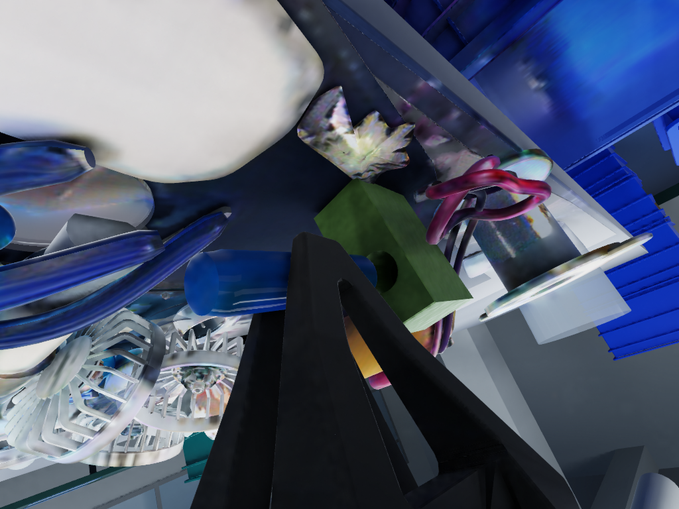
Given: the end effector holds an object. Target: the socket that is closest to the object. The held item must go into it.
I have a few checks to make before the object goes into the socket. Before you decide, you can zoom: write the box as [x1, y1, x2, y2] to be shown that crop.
[200, 150, 470, 420]
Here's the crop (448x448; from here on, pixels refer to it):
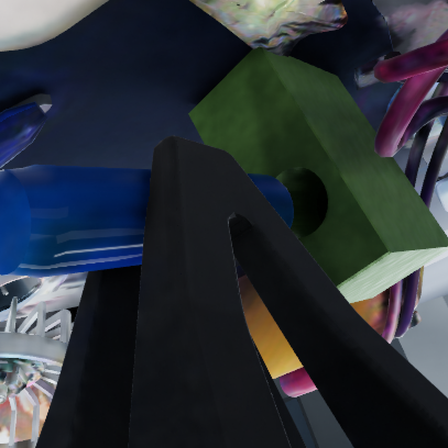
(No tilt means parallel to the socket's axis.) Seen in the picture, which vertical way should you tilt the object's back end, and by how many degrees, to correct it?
Up, 2°
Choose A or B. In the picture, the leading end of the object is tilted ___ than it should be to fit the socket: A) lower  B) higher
B
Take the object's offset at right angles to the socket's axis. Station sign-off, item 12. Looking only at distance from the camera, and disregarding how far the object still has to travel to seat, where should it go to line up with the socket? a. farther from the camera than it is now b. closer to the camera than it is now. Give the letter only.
a
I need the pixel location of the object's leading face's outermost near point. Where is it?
(297, 212)
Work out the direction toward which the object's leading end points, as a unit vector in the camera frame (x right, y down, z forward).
[0.62, 0.02, 0.79]
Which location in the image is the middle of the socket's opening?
(296, 202)
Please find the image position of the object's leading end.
(266, 210)
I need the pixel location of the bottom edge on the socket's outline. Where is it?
(295, 237)
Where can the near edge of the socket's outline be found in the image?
(328, 203)
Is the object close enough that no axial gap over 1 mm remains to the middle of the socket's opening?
no
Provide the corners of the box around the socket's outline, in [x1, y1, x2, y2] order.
[267, 167, 327, 237]
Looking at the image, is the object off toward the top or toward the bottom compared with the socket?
It's off toward the bottom of the image.
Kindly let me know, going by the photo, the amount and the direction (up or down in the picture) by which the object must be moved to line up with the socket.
Up, 2 mm
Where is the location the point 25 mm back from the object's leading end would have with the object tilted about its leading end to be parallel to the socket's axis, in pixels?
(179, 208)
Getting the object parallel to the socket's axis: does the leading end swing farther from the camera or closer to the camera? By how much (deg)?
1 degree farther
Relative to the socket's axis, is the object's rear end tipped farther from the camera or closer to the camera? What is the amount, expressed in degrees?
1 degree farther
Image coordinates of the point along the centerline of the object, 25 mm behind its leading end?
(178, 214)
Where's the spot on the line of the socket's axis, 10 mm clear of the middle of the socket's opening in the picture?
(270, 201)
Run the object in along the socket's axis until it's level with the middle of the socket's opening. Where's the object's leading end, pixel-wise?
(299, 211)
